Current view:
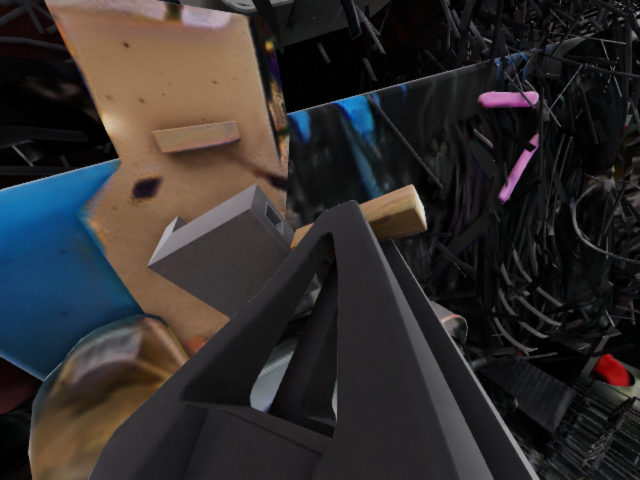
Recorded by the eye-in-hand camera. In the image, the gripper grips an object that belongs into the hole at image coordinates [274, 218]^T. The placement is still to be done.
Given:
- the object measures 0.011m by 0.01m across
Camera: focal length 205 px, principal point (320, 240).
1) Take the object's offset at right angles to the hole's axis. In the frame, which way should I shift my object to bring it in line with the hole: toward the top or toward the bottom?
top
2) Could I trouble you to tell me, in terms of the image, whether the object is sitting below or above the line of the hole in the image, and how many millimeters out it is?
Below, 15 mm
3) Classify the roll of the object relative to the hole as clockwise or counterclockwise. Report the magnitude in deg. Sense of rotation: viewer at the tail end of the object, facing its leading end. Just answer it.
3° counterclockwise
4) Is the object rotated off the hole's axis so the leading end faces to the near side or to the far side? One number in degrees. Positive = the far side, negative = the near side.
26
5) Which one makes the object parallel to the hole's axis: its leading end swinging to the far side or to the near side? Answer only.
Near side
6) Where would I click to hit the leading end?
(301, 245)
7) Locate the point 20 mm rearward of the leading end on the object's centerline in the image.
(340, 232)
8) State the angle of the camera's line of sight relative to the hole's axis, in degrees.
72
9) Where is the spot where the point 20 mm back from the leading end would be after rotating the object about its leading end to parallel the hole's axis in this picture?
(343, 224)
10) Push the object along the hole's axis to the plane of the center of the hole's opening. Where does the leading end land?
(289, 251)
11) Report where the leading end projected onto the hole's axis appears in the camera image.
(285, 212)
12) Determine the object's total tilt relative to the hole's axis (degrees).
26
